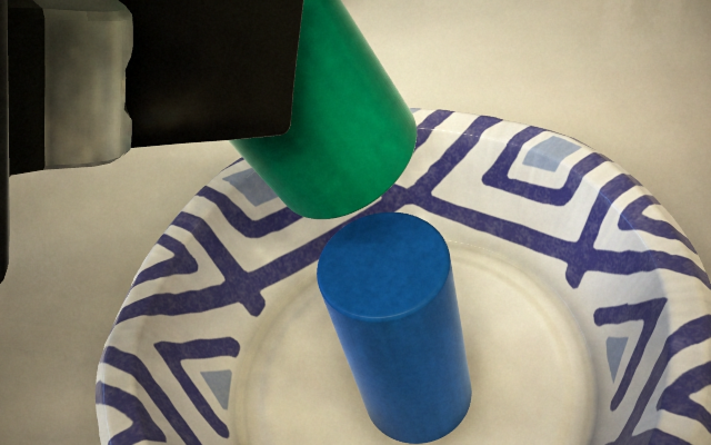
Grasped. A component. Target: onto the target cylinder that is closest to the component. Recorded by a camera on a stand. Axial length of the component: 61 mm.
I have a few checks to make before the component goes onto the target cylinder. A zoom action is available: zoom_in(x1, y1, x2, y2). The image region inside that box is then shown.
zoom_in(190, 0, 600, 410)
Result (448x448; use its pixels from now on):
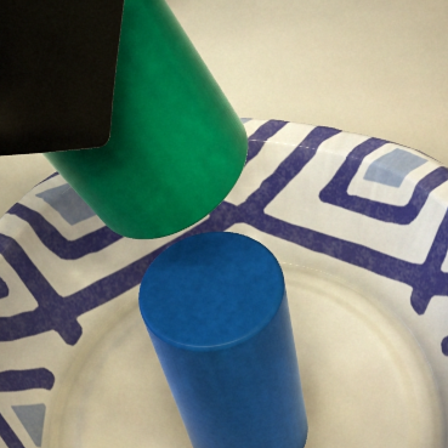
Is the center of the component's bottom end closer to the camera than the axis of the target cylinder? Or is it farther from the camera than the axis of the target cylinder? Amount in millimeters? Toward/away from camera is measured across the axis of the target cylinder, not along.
1.4 mm closer
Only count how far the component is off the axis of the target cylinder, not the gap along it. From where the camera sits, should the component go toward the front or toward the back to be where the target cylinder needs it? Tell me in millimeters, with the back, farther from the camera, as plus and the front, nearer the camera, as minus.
+1.4 mm
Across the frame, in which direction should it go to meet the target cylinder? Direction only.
right
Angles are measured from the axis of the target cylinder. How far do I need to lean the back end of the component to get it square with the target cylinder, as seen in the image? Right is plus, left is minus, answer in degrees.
16.8°
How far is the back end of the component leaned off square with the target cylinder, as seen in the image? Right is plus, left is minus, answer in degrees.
-16.8°
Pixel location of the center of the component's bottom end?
(172, 171)
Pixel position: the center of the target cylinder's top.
(209, 285)
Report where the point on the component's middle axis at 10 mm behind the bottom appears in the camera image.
(143, 133)
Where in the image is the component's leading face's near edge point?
(187, 231)
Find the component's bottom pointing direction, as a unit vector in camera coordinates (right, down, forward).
[0.46, 0.55, 0.69]
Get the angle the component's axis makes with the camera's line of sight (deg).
50.0
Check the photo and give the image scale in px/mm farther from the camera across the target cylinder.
4.0
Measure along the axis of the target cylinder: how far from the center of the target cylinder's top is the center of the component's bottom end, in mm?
34.0 mm
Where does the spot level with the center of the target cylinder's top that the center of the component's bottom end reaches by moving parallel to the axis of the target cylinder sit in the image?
(205, 292)
